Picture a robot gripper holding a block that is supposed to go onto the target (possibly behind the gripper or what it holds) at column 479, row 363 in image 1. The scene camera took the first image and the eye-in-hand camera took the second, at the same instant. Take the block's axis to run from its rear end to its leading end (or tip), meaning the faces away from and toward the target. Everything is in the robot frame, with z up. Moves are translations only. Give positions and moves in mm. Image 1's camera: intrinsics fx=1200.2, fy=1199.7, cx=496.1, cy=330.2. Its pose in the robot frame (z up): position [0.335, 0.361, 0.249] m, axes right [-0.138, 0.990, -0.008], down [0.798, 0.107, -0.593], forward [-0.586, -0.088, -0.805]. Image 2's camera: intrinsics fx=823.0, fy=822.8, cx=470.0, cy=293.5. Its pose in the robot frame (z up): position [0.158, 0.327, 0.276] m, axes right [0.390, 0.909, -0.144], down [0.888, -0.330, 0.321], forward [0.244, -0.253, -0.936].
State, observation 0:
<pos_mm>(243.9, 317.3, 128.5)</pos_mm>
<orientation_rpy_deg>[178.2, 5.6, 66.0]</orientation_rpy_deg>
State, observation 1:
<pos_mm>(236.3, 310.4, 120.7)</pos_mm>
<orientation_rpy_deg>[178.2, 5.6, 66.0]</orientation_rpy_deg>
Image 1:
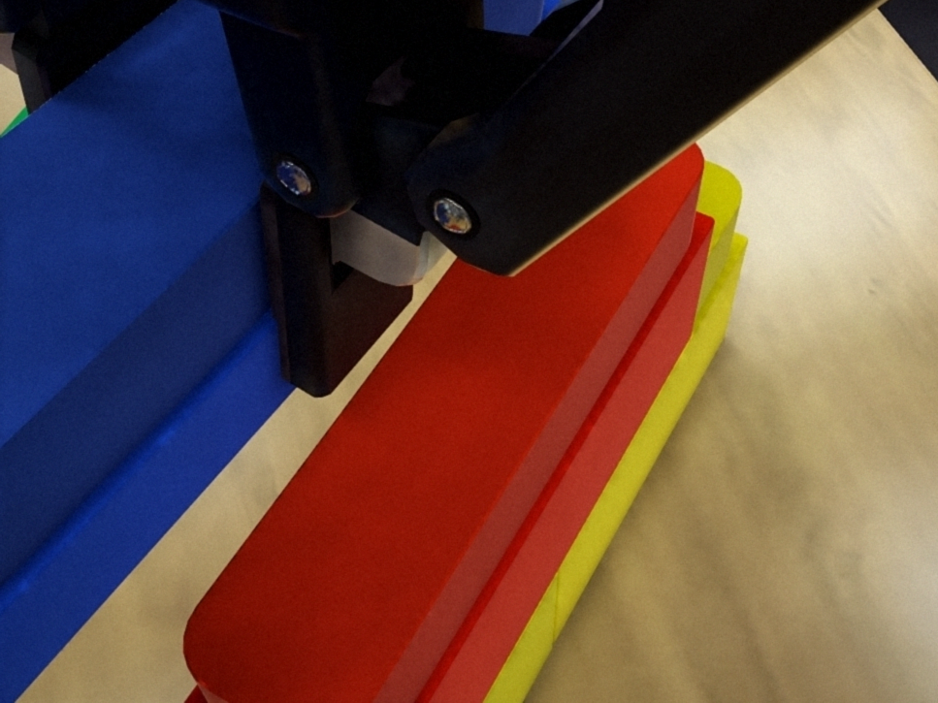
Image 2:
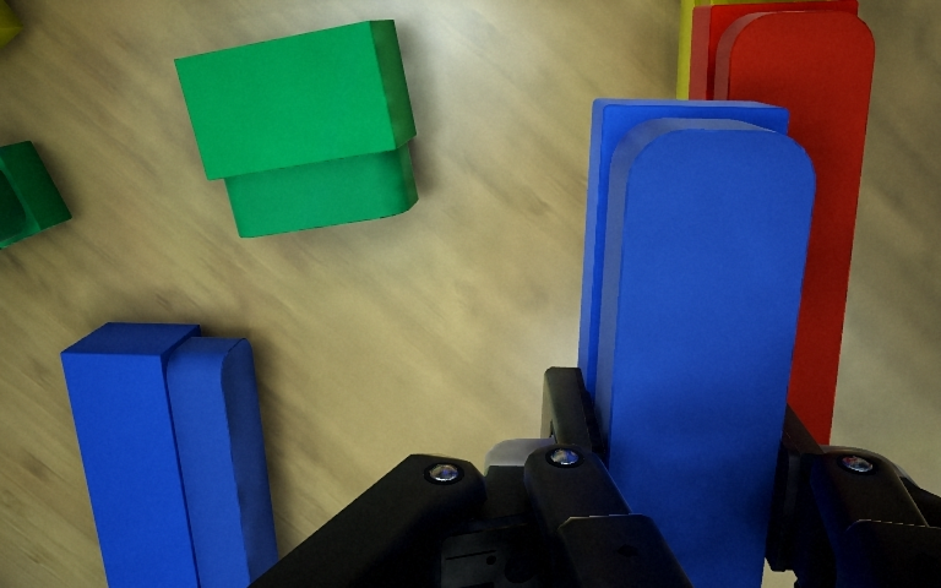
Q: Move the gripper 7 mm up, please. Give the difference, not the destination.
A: (0.0, 0.0, 7.0)

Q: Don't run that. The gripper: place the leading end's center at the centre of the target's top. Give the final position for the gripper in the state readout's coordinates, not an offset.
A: (231.0, 343.3, 102.6)
